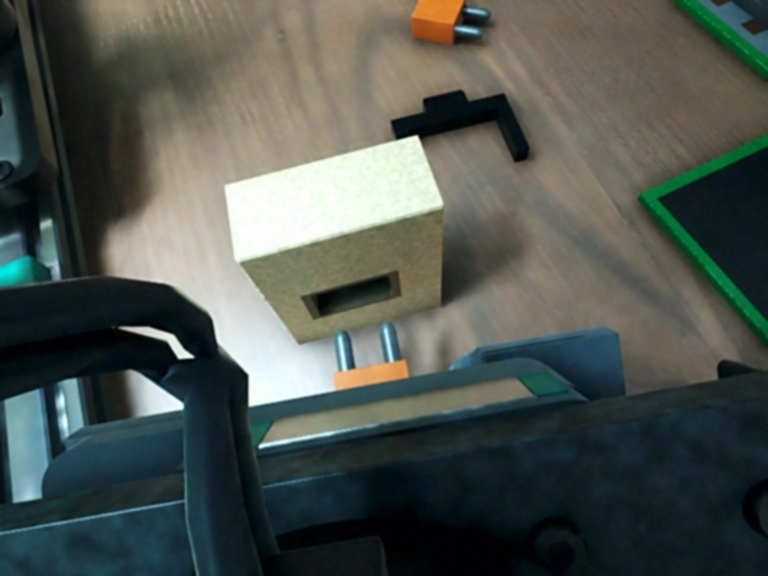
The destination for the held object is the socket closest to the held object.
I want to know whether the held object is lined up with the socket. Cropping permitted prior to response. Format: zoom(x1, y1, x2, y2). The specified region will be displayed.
zoom(230, 190, 450, 410)
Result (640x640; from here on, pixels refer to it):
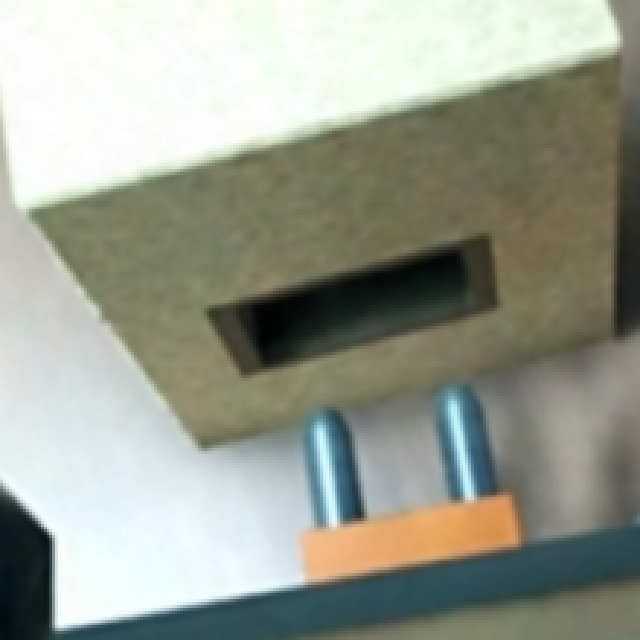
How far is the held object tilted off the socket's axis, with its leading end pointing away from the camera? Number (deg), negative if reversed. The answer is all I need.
-4
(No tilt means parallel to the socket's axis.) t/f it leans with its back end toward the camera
false
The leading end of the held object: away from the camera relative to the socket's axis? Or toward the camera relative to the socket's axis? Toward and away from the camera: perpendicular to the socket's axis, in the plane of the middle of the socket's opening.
toward
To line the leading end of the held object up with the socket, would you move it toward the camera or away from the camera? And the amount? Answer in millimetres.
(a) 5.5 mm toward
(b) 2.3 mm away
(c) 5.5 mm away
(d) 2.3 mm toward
c
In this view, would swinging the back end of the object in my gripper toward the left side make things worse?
Yes
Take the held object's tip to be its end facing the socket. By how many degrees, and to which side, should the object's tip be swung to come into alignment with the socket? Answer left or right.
4 degrees, left
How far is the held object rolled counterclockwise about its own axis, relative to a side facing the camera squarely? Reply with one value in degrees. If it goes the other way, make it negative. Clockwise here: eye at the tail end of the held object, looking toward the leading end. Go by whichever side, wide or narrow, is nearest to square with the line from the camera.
3
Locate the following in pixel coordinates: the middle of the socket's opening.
(359, 309)
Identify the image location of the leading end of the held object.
(388, 400)
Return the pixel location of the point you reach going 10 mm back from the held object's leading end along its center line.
(403, 488)
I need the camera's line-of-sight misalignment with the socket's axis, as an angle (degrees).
64 degrees
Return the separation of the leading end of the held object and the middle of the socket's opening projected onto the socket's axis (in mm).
14.1 mm
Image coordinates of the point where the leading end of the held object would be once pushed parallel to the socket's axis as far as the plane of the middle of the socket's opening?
(360, 287)
